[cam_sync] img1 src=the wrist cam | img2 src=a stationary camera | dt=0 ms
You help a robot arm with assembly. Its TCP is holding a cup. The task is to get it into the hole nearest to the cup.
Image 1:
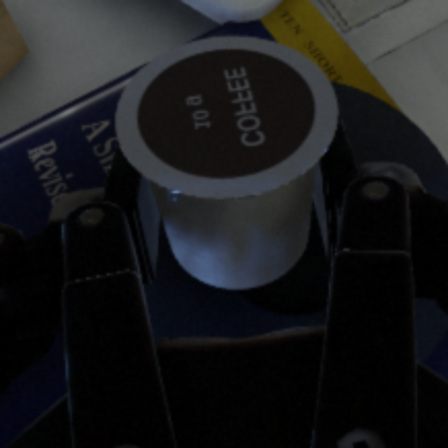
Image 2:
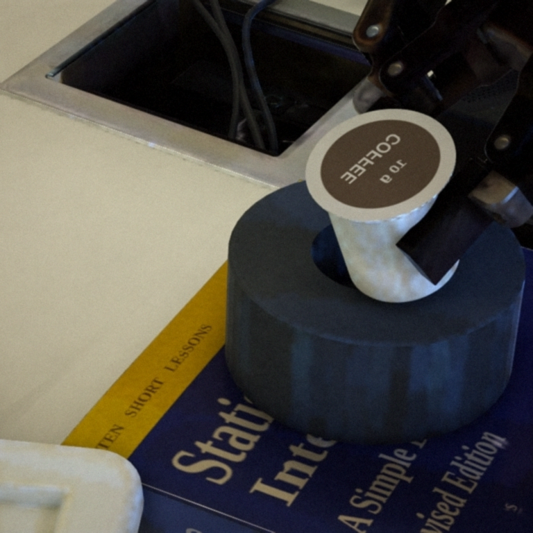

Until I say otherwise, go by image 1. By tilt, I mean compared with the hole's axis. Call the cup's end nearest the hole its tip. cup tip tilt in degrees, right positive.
2

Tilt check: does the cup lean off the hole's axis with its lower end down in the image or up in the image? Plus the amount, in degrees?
19 degrees down

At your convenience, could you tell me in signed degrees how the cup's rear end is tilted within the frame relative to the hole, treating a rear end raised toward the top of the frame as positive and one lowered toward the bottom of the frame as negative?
+19°

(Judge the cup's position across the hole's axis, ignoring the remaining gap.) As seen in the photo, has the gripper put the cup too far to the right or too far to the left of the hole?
It has put it too far to the left.

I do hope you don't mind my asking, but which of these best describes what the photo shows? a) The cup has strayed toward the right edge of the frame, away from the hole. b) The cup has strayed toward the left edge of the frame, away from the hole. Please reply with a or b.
b
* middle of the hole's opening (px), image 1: (295, 235)
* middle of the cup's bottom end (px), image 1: (239, 229)
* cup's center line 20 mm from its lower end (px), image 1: (234, 184)
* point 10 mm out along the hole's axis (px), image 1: (298, 226)
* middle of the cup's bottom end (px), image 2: (404, 260)
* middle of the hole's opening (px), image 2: (376, 253)
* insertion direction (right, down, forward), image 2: [-0.04, 0.81, 0.59]
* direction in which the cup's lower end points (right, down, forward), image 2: [0.21, 0.65, 0.73]
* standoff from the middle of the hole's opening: 7 mm
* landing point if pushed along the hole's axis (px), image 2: (402, 276)
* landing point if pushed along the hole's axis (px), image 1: (239, 236)

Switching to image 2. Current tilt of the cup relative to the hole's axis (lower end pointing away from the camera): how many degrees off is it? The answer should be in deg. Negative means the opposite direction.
14

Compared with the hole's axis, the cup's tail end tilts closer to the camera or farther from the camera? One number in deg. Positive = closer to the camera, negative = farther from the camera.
14
